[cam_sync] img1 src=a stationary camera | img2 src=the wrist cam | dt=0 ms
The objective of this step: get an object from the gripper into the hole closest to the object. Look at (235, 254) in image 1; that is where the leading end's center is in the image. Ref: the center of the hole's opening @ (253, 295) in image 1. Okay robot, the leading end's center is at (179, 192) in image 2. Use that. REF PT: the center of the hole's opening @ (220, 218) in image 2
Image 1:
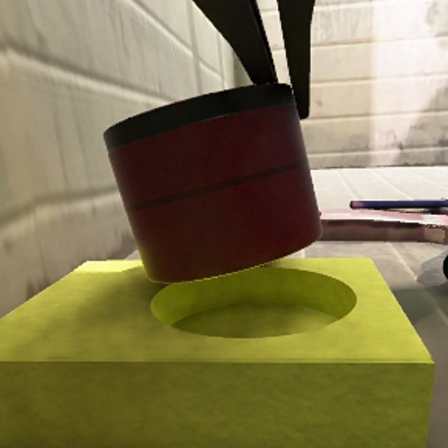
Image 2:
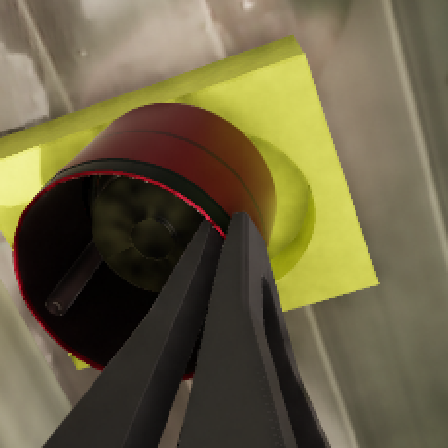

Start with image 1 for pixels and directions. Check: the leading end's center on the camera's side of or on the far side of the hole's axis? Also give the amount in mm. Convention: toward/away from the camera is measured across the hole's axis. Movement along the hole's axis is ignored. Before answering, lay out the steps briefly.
Image 1: leading end at (235, 254), hole at (253, 295)
Image 2: leading end at (179, 192), hole at (220, 218)
Let g be the gap along the axis, d the offset away from image 1's camera, and s the offset to the right in image 1
s ≈ -5.7 mm
In image 1 it looks 15.3 mm out along the axis: 0.94 g + 0.34 d + 0.01 s = 15.3
In image 2 it looks -8.4 mm out along the axis: 0.49 g - 0.78 d - 0.38 s = -8.4
Solving: g = 9.3 mm, d = 19.4 mm
Answer: far side, 19.4 mm
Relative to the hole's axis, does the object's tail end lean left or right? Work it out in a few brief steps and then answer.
Leading end at (235, 254)
50 mm back along its center line: (198, 114)
If it were straight, that would be at (228, 109)
The difference has a component of 30.9 px left
At about 2.97 px/mm, that's 30.9 / 2.97 = 10.4 mm
Its tail end leans asin(10.4 / 50) = 12° that way, so its leading end points right
Answer: left
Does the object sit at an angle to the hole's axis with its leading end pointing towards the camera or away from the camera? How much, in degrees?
towards, 4°
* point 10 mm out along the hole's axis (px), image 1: (252, 266)
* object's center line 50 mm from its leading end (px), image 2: (125, 283)
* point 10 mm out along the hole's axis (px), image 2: (220, 233)
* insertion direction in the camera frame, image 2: [0.03, -0.33, 0.94]
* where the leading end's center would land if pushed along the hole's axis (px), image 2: (181, 180)
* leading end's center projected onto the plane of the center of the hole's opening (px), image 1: (236, 278)
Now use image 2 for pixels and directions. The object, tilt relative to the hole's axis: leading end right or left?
right
